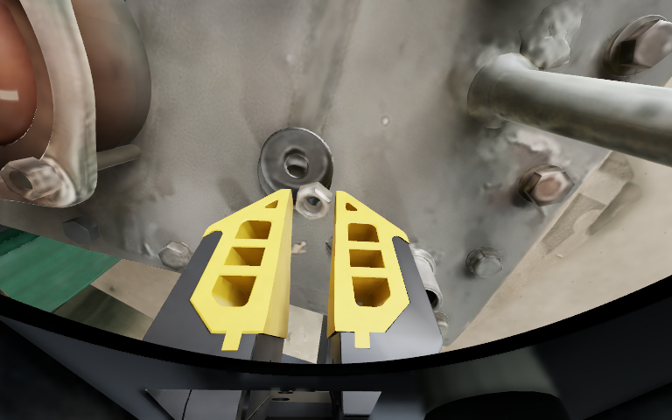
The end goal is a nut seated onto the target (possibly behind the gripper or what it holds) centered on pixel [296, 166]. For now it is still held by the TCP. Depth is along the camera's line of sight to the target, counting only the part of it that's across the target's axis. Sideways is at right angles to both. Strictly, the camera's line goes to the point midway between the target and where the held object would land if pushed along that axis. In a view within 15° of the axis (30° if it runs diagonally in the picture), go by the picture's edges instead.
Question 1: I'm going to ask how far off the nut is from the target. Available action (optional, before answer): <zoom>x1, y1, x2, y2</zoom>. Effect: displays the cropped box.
<zoom>170, 60, 390, 280</zoom>
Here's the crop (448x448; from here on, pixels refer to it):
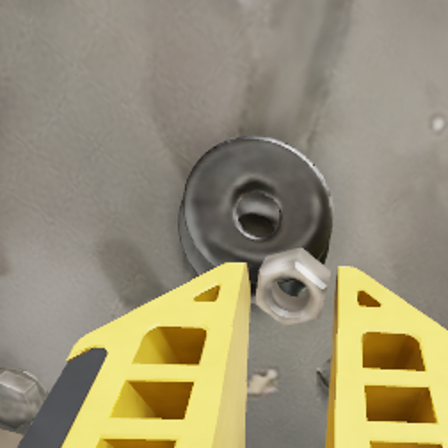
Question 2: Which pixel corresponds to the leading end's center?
(295, 280)
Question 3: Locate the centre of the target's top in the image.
(257, 216)
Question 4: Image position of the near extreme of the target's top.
(292, 148)
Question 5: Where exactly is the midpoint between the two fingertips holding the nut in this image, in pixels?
(292, 272)
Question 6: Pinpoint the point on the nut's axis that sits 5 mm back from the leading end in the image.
(291, 291)
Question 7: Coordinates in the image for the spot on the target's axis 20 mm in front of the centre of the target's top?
(240, 239)
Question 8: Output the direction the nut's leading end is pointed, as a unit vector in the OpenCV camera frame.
[0.10, -0.53, 0.84]
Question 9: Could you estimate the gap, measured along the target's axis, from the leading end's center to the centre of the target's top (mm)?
31 mm
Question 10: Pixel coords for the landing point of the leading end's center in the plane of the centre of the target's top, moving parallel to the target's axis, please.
(311, 237)
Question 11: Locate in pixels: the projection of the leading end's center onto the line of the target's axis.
(228, 255)
